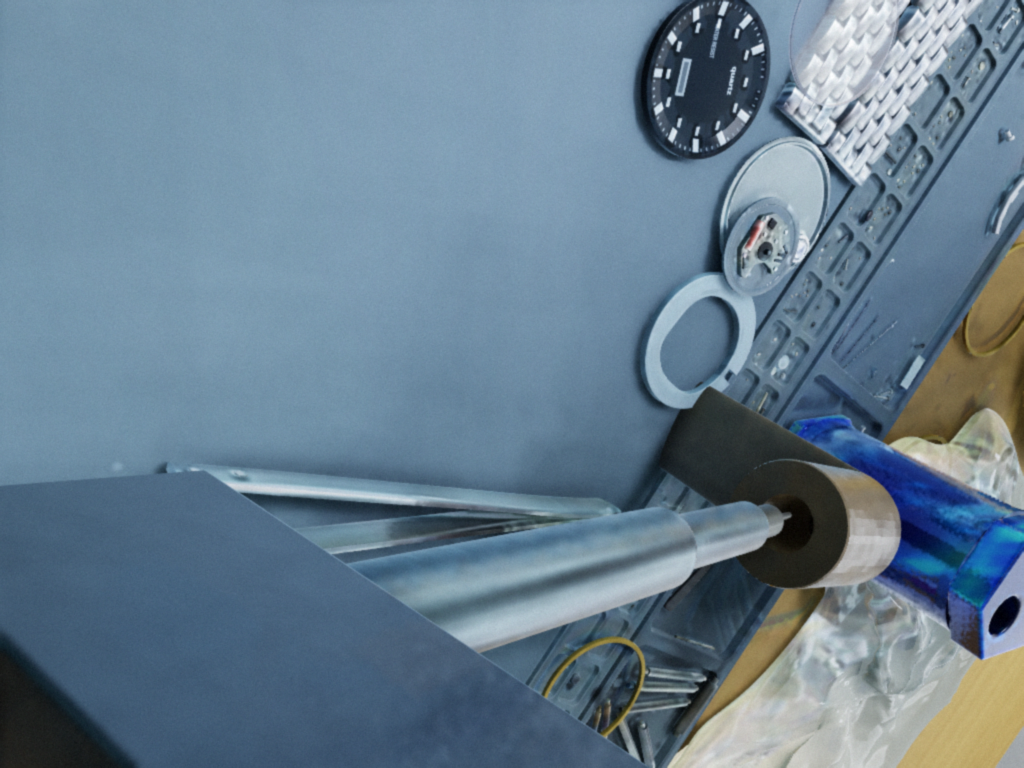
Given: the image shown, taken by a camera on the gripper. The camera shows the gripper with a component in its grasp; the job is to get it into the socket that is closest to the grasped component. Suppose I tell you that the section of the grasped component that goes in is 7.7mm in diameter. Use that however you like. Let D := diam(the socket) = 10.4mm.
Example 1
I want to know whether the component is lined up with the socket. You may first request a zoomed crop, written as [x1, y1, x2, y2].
[680, 400, 880, 600]
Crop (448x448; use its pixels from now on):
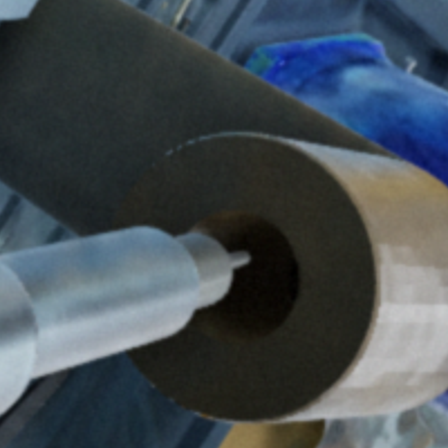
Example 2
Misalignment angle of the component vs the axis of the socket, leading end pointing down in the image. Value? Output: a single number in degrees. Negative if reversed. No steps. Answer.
-7
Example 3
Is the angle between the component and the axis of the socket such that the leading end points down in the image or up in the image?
Up
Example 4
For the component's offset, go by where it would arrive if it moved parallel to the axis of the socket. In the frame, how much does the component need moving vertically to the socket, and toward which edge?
1 mm, toward the bottom edge
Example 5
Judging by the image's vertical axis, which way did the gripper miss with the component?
Up
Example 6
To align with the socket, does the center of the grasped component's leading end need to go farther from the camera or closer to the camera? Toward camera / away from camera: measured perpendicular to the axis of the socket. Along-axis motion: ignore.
Farther
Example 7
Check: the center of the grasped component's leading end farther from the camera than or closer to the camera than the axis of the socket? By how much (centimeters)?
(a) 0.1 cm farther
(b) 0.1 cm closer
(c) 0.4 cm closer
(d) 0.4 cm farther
c
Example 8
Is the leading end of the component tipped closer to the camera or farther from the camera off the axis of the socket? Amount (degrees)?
Farther, 2°
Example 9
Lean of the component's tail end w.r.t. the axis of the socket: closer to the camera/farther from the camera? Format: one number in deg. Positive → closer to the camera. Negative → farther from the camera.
2
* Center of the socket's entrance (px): (234, 276)
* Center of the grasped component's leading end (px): (244, 257)
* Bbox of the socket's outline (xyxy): [172, 210, 299, 343]
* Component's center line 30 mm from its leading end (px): (74, 301)
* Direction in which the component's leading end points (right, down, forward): [0.59, 0.01, 0.81]
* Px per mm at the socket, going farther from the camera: 12.2
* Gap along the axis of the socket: 0.7 cm
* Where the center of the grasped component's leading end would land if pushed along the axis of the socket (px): (280, 260)
